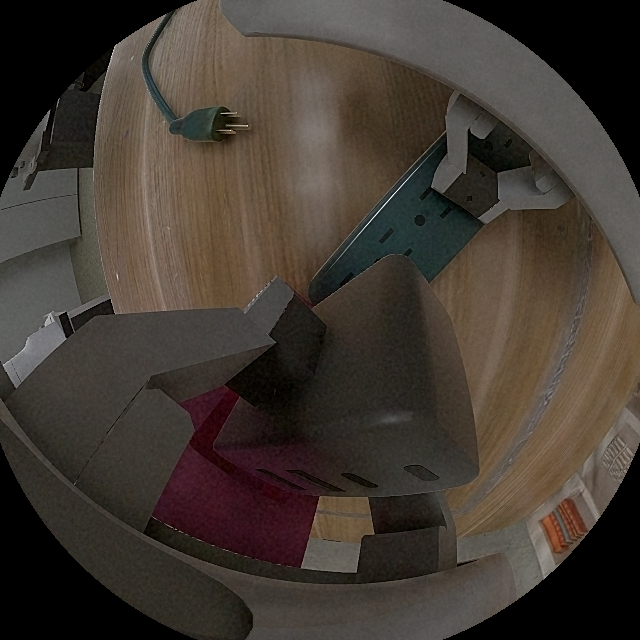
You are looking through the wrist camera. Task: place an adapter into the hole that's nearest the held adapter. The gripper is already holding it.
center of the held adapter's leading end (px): (278, 413)
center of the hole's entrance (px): (266, 422)
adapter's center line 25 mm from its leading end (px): (338, 393)
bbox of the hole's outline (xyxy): [187, 355, 317, 506]
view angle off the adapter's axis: 36 deg
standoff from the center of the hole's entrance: 8.3 mm
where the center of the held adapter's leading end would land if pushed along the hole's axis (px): (265, 423)
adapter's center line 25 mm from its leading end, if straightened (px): (332, 371)
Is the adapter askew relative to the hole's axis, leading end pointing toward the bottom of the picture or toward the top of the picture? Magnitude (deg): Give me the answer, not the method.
12 deg up
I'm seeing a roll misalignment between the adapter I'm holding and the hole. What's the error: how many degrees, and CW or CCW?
6° CCW
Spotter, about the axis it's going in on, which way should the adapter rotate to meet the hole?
Clockwise
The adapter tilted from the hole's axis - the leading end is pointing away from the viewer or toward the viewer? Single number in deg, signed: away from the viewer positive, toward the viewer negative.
8
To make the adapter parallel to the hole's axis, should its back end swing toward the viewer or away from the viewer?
away
